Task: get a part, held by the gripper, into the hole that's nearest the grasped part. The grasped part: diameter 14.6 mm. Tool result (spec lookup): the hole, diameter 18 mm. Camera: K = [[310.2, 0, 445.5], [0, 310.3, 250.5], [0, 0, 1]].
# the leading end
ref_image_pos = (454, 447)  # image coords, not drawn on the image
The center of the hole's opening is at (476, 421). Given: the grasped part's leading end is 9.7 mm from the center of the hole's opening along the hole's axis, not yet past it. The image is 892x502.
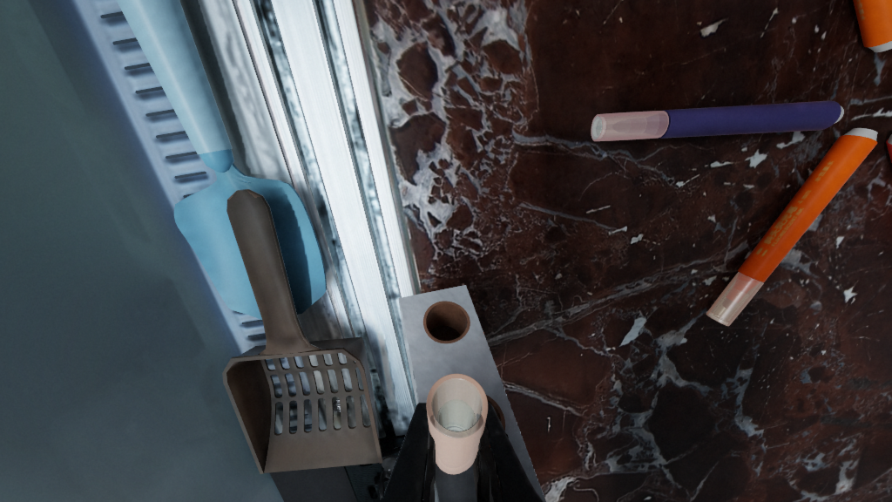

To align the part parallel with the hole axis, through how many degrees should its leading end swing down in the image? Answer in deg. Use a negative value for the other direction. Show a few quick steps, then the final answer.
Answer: Leading end at (454, 447)
30 mm back along its center line: (456, 412)
If it were straight, that would be at (463, 425)
The difference has a component of 12.9 px up in the image
At about 4.6 px/mm, that's 12.9 / 4.6 = 2.8 mm
Its back end leans asin(2.8 / 30) = 5° that way, so its leading end points down in the image
So: -5
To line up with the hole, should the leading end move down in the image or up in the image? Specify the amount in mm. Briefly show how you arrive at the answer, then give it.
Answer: Leading end at (454, 447), hole at (476, 421)
Gap along the axis ≈ 9.7 mm
Pushed straight in, it lands at (452, 452)
Its miss has a component of 30.6 px down in the image
Scale that way ≈ 3.33 px/mm
Offset = 30.6 / 3.33 = 9.2 mm
So: Up, 9.2 mm
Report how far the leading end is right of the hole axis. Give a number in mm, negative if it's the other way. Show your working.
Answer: Leading end at (454, 447), hole at (476, 421)
Gap along the axis ≈ 9.7 mm
Pushed straight in, it lands at (452, 452)
Its miss has a component of 24.2 px left
Scale that way ≈ 2.89 px/mm
Offset = 24.2 / 2.89 = 8.4 mm
So: -8.4
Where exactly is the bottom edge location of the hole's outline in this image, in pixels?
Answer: (477, 452)
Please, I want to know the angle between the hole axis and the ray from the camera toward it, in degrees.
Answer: 14°
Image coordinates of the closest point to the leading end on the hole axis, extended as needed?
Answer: (479, 414)
